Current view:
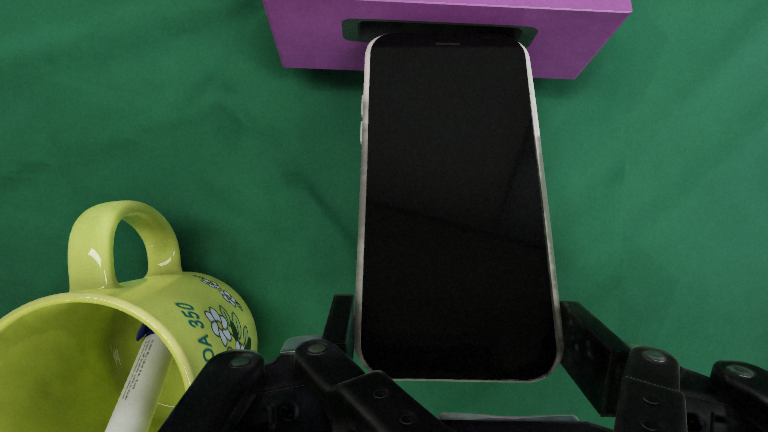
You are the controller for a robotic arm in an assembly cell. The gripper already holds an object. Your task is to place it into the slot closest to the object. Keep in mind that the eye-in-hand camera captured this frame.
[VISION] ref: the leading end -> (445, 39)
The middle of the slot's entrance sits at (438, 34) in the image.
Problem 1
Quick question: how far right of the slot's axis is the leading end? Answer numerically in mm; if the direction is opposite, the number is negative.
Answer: 3.1
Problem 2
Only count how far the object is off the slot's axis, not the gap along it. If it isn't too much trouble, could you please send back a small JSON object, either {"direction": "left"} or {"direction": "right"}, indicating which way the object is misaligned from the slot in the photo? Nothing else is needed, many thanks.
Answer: {"direction": "right"}
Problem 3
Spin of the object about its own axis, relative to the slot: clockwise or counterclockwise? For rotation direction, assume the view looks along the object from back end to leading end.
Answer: counterclockwise
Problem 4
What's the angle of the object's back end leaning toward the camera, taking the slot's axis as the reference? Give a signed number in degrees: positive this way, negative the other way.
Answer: 5
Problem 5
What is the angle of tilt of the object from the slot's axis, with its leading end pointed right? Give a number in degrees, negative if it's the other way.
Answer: 0
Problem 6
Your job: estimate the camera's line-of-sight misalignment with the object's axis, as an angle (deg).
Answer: 48 deg
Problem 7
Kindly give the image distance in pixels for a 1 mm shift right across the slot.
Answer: 2.1
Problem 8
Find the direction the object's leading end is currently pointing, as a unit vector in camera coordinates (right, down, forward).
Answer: [0.02, -0.94, 0.33]
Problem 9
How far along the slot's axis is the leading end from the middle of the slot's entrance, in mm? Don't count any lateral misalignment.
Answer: 3.0 mm
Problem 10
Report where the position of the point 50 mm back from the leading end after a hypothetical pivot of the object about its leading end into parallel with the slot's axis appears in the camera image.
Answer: (447, 138)
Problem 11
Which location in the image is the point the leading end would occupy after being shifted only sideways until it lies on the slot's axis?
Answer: (438, 40)
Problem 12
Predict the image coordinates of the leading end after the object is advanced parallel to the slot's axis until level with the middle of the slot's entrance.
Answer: (445, 34)
